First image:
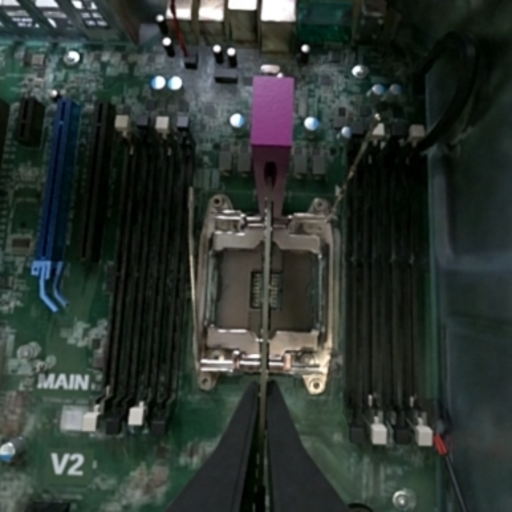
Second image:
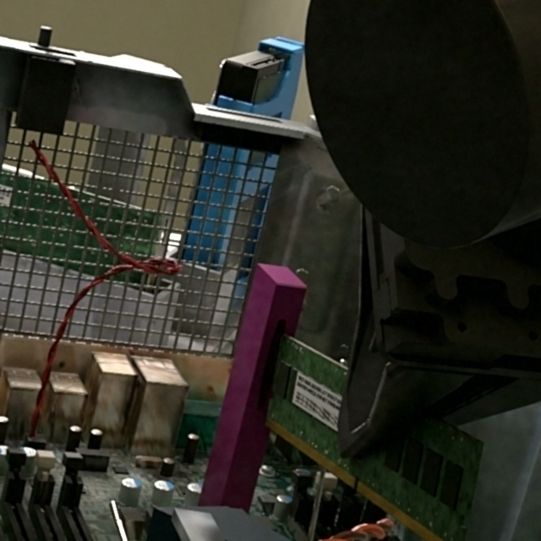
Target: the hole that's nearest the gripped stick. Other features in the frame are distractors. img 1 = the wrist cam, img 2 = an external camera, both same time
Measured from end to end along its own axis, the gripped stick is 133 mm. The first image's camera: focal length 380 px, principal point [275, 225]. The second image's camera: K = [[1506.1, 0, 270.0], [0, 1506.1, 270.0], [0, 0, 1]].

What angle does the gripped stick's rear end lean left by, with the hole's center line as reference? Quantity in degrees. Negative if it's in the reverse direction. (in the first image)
0
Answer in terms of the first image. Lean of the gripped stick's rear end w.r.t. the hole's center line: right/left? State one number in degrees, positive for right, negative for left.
0
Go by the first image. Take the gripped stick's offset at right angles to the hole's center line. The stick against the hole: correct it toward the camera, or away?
toward the camera
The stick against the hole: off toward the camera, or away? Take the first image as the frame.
away
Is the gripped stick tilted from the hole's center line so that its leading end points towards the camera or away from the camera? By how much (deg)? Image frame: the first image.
away, 10°
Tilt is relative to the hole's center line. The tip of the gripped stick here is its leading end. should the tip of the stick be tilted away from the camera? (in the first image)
no
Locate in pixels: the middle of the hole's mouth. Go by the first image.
[270, 176]
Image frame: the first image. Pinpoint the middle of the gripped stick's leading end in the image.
[269, 196]
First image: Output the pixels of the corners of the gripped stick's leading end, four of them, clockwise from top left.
[267, 176], [272, 176], [271, 211], [267, 211]
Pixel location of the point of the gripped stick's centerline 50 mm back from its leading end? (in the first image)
[265, 346]
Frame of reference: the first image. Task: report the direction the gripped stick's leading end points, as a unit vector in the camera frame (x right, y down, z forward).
[0.02, -0.95, 0.32]
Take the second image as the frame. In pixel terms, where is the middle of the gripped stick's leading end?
[275, 379]
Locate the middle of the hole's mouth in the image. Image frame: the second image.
[271, 365]
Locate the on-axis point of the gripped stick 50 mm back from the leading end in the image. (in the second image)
[336, 417]
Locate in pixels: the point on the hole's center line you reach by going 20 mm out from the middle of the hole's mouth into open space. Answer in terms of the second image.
[291, 388]
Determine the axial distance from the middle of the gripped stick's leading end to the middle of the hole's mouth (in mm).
6.1 mm
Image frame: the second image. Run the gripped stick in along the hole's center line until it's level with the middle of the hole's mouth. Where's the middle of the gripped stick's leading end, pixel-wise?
[269, 372]
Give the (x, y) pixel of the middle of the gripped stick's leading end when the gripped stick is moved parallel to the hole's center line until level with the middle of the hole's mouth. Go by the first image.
[270, 179]
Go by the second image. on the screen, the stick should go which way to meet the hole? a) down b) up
b
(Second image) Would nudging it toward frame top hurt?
No
